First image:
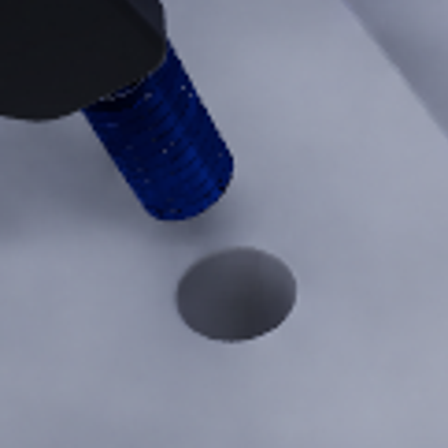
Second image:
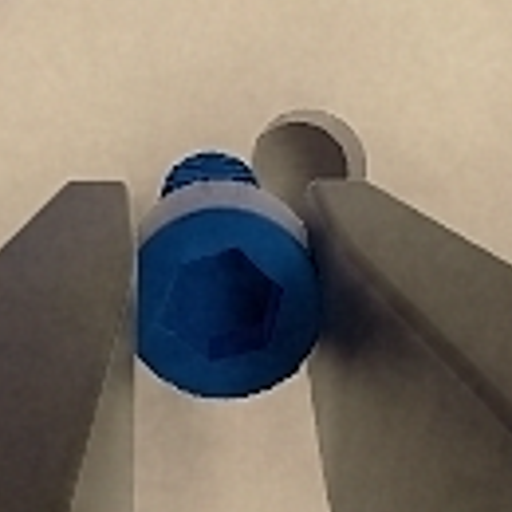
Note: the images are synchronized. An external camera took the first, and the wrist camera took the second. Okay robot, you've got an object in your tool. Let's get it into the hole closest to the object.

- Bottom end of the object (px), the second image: [211, 200]
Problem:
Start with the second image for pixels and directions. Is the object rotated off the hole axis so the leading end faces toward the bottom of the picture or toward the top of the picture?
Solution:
Up
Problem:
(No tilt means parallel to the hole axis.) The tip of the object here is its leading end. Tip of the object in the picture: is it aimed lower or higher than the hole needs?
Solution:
higher
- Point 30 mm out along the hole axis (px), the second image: [341, 148]
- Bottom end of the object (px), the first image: [187, 180]
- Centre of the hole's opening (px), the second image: [308, 165]
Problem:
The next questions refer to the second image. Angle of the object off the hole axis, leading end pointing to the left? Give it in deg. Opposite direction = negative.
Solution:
+1
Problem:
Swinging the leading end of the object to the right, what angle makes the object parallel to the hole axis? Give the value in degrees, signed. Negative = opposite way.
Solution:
+1
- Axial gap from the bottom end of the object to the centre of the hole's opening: 4.5 mm
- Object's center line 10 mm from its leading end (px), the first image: [136, 94]
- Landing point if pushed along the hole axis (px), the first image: [193, 218]
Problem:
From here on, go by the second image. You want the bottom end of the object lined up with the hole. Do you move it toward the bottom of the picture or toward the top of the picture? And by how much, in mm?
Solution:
2.9 mm up
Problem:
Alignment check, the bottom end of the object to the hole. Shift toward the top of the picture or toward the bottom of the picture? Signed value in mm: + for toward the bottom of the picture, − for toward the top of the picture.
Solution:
-2.9
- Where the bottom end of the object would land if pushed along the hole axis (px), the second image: [210, 201]
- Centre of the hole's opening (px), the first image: [236, 291]
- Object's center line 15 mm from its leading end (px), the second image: [217, 250]
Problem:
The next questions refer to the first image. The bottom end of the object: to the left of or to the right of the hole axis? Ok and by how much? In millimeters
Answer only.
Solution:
2.4 mm left
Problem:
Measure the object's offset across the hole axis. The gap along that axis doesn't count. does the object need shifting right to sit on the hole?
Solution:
yes
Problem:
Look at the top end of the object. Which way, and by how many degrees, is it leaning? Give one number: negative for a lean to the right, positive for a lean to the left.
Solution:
+15°
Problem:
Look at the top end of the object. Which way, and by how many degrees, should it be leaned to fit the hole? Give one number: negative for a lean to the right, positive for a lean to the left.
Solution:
-15°
